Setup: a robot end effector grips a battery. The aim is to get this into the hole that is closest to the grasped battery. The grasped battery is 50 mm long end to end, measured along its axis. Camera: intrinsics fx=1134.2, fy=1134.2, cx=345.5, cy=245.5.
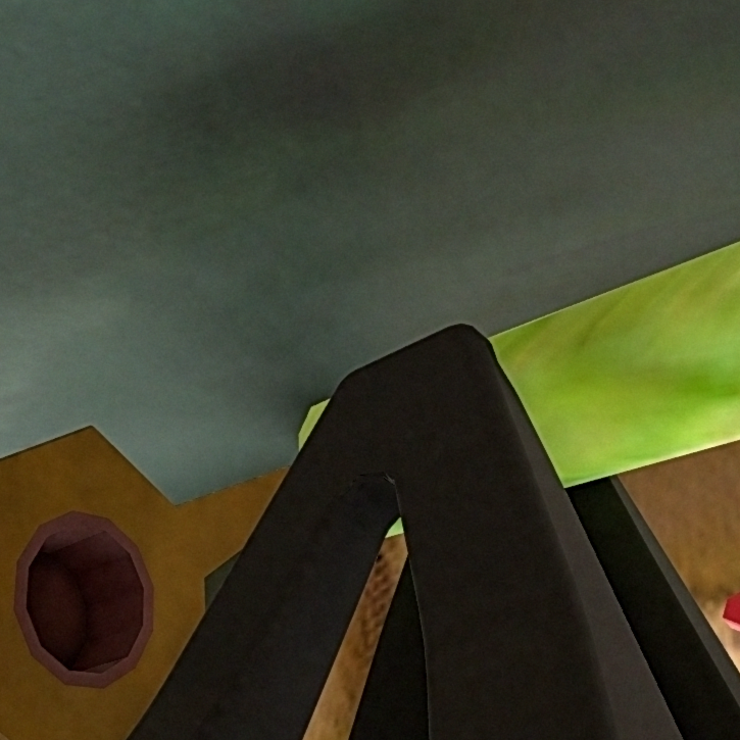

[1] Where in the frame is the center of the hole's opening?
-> (87, 597)

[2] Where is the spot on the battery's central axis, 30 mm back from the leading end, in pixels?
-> (616, 380)

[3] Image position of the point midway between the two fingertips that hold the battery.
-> (462, 395)

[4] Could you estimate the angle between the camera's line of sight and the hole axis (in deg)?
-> 39°

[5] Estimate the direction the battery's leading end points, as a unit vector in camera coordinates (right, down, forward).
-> [-0.74, 0.36, 0.57]

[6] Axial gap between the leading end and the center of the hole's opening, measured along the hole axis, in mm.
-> 32 mm

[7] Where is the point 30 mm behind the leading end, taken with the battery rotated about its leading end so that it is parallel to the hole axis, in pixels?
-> (616, 366)

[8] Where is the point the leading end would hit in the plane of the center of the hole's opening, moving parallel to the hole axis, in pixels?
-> (124, 554)

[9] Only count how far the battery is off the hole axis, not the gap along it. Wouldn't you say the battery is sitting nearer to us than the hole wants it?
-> No

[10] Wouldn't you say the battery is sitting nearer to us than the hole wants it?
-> No

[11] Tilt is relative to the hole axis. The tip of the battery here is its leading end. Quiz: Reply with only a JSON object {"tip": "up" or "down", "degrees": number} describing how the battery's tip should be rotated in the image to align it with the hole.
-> {"tip": "down", "degrees": 2}

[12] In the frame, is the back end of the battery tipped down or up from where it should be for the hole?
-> down

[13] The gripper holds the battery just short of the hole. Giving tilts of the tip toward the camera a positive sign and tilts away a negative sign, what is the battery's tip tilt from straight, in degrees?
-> -2°

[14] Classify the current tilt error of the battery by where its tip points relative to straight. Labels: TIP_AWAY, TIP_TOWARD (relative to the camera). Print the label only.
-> TIP_AWAY
